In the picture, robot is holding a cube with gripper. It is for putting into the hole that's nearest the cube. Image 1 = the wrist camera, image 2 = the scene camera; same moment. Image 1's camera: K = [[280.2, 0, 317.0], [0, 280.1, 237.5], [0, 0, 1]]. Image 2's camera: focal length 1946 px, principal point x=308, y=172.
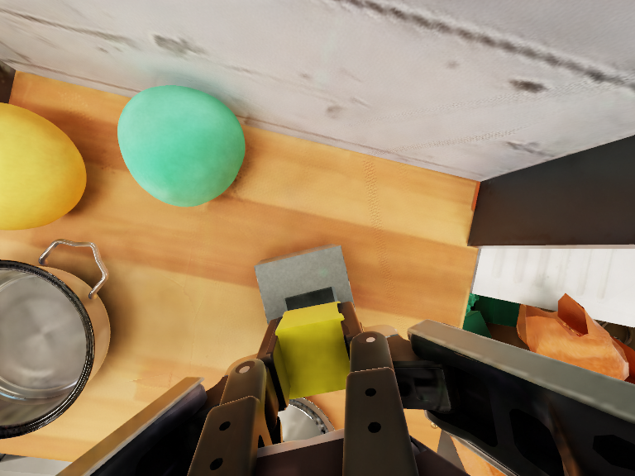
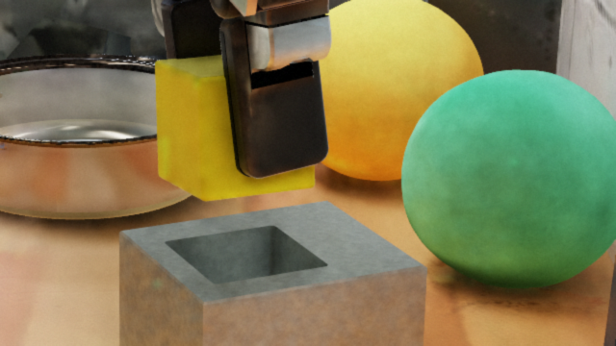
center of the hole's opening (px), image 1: x=314, y=317

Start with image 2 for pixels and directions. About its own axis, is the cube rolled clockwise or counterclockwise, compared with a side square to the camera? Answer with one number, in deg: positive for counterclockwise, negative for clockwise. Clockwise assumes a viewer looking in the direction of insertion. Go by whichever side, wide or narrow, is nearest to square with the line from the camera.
23.1

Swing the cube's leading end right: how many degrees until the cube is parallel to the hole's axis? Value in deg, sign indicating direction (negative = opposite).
-2.2
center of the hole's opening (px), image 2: x=245, y=253
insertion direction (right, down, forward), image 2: [-0.03, 0.95, 0.32]

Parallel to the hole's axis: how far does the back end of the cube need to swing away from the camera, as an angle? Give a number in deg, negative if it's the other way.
-5.9

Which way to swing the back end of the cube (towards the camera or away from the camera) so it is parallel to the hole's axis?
towards
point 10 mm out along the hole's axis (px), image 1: x=316, y=323
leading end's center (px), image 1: x=317, y=333
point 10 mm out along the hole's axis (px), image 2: x=246, y=215

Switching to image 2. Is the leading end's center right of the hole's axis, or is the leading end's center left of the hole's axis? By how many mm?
left, 2.6 mm

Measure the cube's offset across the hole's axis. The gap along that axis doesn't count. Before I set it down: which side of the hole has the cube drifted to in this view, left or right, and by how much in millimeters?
Left, 2.6 millimeters
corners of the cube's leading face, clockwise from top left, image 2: x=157, y=177, x=266, y=164, x=316, y=188, x=202, y=202
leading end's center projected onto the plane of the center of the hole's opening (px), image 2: x=234, y=254

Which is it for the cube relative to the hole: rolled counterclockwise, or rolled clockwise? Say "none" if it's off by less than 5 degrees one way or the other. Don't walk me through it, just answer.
none

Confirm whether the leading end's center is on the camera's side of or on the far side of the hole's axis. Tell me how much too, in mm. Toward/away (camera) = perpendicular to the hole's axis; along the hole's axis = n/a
camera's side, 0.6 mm
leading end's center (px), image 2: x=235, y=183
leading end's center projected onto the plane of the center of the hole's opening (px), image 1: x=314, y=322
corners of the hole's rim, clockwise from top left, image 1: x=282, y=298, x=334, y=285, x=346, y=336, x=294, y=350

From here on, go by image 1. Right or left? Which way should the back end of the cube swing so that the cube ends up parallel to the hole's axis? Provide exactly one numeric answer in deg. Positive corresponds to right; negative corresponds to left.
6.3

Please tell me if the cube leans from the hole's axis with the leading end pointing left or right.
right
